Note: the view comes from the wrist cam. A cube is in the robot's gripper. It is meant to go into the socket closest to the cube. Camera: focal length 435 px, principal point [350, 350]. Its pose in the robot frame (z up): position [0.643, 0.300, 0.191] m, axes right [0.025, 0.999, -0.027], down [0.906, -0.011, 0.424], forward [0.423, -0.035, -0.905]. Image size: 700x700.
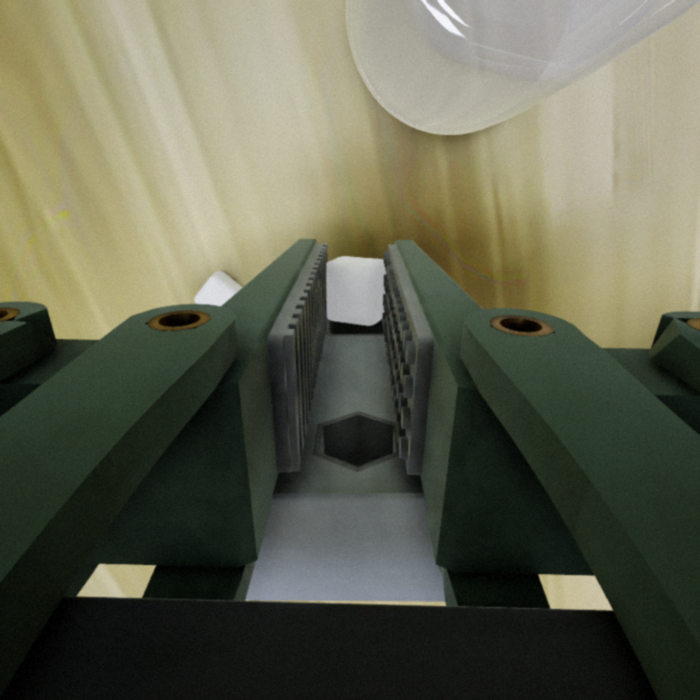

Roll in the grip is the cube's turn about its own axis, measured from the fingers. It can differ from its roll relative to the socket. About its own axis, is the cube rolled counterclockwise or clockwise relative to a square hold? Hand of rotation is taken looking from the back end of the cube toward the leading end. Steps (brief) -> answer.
Across its leading end, its midline runs from [332, 314] to [383, 321]
Square in the fingers, that would run from [329, 318] to [385, 317]
So it's rolled about 24° clockwise
Answer: Clockwise
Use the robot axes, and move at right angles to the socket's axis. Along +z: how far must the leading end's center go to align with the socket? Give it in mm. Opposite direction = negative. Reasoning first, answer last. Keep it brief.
Move right ≈ 0.7 mm, along [0.00, 1.00, -0.02]
Move to the far side ≈ 3.2 mm, along [0.00, -0.02, -1.00]
z: 0.7 × -0.02 + 3.2 × -1.0 = -3.2 mm
Answer: -3.2
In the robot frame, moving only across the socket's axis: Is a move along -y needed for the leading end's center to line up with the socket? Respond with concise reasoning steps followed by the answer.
Move right ≈ 0.7 mm, along [0.00, 1.00, -0.02]
Move to the far side ≈ 3.2 mm, along [0.00, -0.02, -1.00]
y: 0.7 × 1.0 + 3.2 × -0.02 = 0.6 mm
Answer: No
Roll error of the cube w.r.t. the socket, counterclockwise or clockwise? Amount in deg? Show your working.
Across its leading end, its midline runs from [332, 314] to [383, 321]
Matched to the socket, that would run from [329, 318] to [385, 317]
So it's rolled about 24° clockwise
Answer: 24° clockwise
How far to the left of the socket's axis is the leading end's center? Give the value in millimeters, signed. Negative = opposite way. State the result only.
0.7
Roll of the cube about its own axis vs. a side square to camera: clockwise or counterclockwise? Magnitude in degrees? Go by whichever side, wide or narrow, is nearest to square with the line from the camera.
25° clockwise
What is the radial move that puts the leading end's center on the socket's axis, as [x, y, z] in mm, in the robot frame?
[0.0, 0.6, -3.2]
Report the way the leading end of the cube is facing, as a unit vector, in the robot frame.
[1.00, 0.01, 0.00]
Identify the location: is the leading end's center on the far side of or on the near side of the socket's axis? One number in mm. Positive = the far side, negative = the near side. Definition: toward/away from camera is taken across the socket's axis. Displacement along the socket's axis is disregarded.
-3.2
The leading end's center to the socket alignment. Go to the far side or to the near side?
Far side
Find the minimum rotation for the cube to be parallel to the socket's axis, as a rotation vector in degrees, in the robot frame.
[0, 0, -1]
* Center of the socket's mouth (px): [359, 323]
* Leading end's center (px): [357, 318]
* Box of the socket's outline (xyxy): [326, 314, 392, 334]
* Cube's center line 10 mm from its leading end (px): [355, 283]
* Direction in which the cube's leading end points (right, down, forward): [0.04, 0.91, 0.42]
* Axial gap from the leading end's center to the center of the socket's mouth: 3.0 mm
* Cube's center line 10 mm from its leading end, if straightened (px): [356, 283]
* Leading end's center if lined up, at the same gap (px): [359, 314]
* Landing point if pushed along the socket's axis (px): [357, 328]
